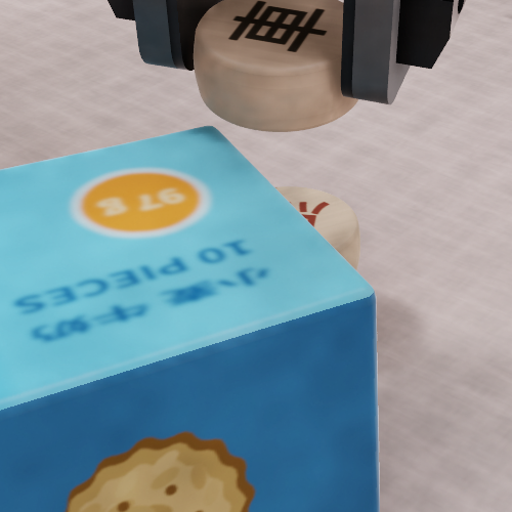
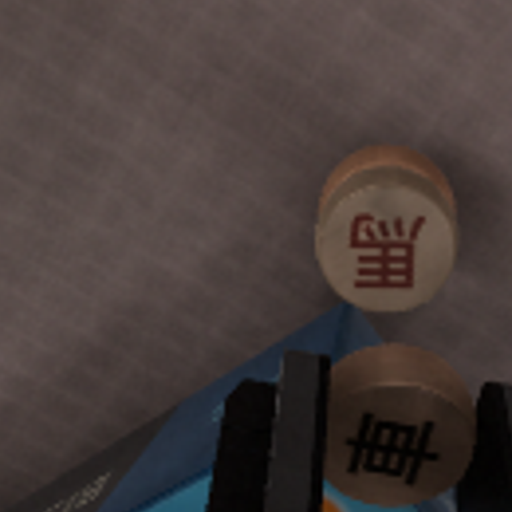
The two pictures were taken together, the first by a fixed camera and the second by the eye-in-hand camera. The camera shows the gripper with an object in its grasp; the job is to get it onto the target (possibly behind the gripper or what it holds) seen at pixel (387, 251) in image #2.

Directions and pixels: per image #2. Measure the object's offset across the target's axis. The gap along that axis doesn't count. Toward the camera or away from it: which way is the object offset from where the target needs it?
Away
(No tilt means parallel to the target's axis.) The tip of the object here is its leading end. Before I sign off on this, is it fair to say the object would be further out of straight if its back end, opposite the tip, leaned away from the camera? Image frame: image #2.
Yes
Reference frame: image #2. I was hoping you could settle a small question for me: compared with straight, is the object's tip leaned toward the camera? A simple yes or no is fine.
Yes
